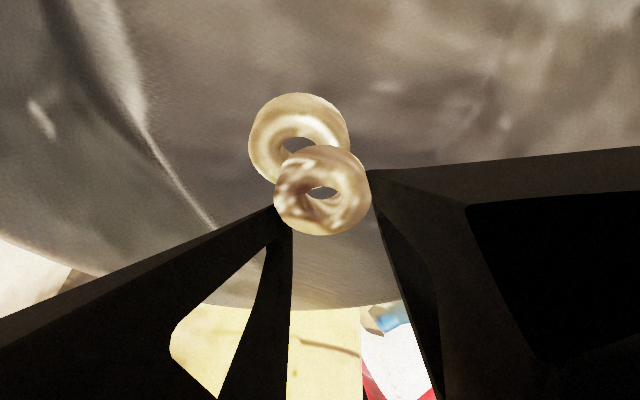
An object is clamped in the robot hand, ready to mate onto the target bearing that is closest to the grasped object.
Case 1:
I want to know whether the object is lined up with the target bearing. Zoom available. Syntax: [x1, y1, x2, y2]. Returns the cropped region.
[220, 20, 480, 280]
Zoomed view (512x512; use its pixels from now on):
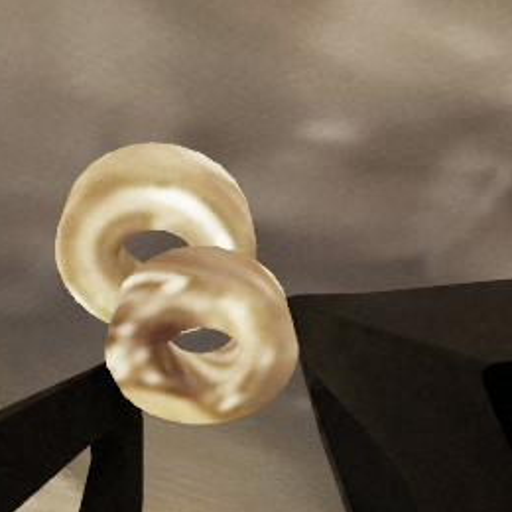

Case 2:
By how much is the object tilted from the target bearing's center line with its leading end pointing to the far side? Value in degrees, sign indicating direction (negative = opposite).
7

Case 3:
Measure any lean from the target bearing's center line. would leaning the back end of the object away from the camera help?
yes

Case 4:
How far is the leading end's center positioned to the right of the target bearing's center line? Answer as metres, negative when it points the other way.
0.0086

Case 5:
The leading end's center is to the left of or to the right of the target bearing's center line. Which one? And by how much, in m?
Right, 0.0086 m

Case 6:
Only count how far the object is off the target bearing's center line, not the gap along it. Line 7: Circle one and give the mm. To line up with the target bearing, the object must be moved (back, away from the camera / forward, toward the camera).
Forward, toward the camera, 5.4 mm

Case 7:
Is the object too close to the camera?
No.
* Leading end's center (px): (200, 325)
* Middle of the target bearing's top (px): (157, 264)
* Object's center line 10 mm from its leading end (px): (201, 359)
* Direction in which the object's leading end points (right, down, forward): [-0.02, -0.64, 0.77]

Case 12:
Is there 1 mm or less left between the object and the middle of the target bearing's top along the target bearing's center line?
No
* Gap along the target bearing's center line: 0.0120 m
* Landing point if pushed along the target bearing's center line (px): (199, 286)
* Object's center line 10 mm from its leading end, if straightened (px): (202, 364)
